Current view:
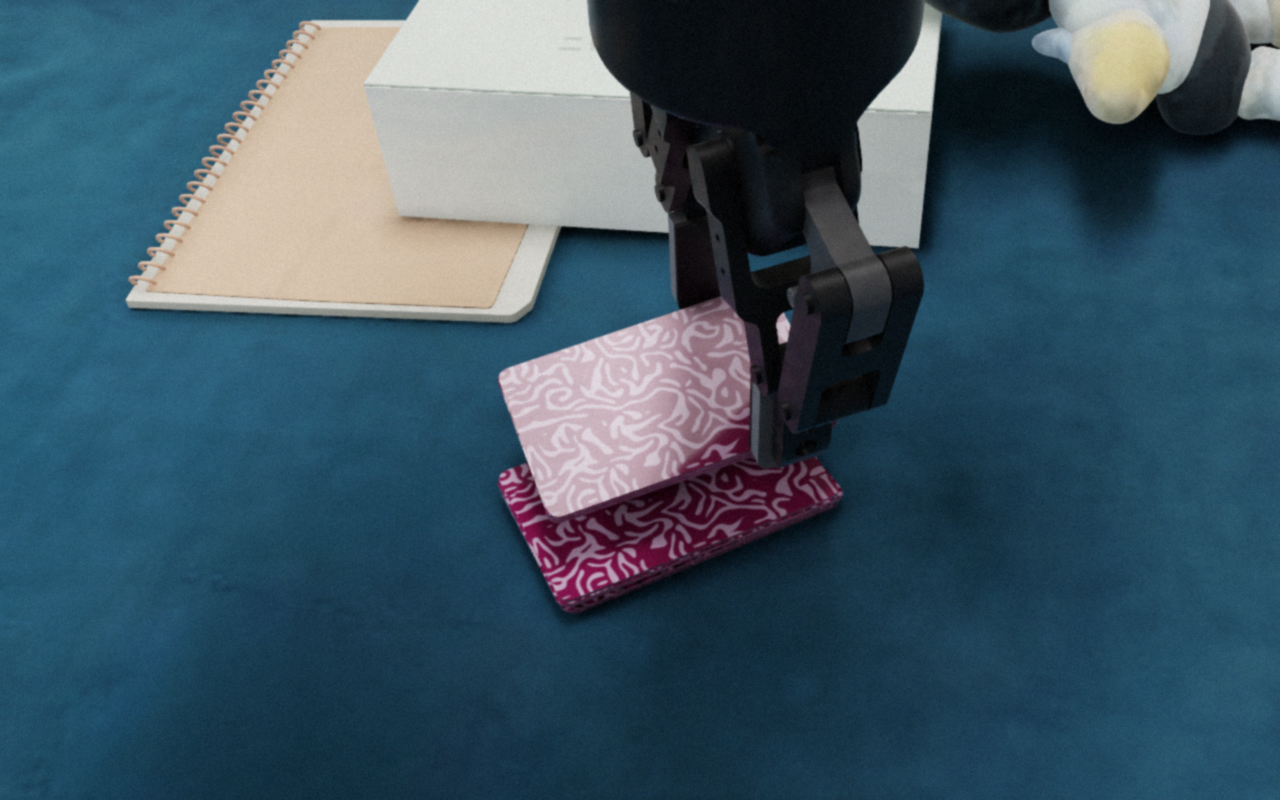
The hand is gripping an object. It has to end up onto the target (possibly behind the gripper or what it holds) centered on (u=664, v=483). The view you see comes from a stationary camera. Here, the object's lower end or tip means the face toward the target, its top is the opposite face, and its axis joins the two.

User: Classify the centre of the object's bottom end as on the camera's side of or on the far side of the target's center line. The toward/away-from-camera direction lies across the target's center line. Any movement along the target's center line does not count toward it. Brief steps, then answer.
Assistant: Lower end at [665, 402], target at [664, 483]
Gap along the axis ≈ 18.6 mm
Pushed straight on, it lands at [671, 447]
Its miss has a component of 35.2 px away from the camera
Scale that way ≈ 2.36 px/mm
Offset = 35.2 / 2.36 = 14.9 mm
=> Far side
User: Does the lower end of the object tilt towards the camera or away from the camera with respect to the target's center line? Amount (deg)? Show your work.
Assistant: If it were straight, the object would be seen about 48° from end-on
It's seen about 38° from end-on
Its top leans 48 - 38 = 10° towards the camera, so its lower end points away from the camera
=> 10 degrees away
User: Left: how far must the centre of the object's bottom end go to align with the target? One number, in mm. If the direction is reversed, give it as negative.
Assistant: 3.4
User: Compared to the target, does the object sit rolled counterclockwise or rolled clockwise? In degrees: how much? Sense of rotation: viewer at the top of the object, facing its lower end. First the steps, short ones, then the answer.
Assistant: Across its lower end, its midline runs from [523, 450] to [803, 355]
Matched to the target, that would run from [527, 459] to [798, 346]
So it's rolled about 5° clockwise
=> 5 degrees clockwise
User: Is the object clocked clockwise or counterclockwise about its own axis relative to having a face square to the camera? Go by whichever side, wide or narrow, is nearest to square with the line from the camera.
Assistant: Counterclockwise
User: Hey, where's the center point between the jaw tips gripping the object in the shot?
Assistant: [747, 364]
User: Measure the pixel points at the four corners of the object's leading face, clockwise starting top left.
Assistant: [497, 379], [767, 289], [842, 426], [551, 527]
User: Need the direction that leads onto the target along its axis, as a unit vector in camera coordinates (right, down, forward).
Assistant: [0.11, 0.74, 0.67]
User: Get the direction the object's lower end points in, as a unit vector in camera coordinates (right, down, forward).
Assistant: [0.11, 0.61, 0.79]
